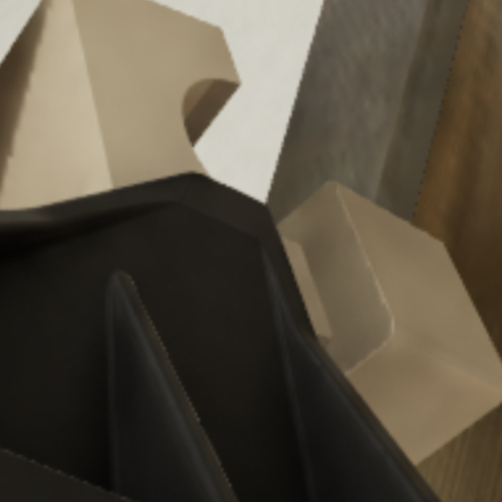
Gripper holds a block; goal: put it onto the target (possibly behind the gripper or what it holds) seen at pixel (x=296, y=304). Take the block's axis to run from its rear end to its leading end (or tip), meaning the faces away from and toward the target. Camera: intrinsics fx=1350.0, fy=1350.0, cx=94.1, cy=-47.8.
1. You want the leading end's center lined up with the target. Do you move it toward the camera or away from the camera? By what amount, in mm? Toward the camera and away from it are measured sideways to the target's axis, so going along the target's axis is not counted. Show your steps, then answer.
Leading end at (215, 231), target at (296, 304)
Gap along the axis ≈ 23.2 mm
Pushed straight on, it lands at (321, 284)
Its miss has a component of 14.4 px toward the camera
Scale that way ≈ 4.76 px/mm
Offset = 14.4 / 4.76 = 3.0 mm
So: 3.0 mm away
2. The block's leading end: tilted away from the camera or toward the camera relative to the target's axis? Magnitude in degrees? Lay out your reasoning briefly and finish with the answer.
If it were straight, the block would be seen about 50° from end-on
It's seen about 59° from end-on
Its rear end leans 59 - 50 = 9° away from the camera, so its leading end points toward the camera
So: 9 deg toward
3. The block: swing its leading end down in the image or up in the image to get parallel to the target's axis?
down
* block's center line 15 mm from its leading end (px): (126, 202)
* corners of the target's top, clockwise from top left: (208, 281), (330, 175), (400, 332), (259, 443)
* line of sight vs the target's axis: 46 deg
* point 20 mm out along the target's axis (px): (205, 260)
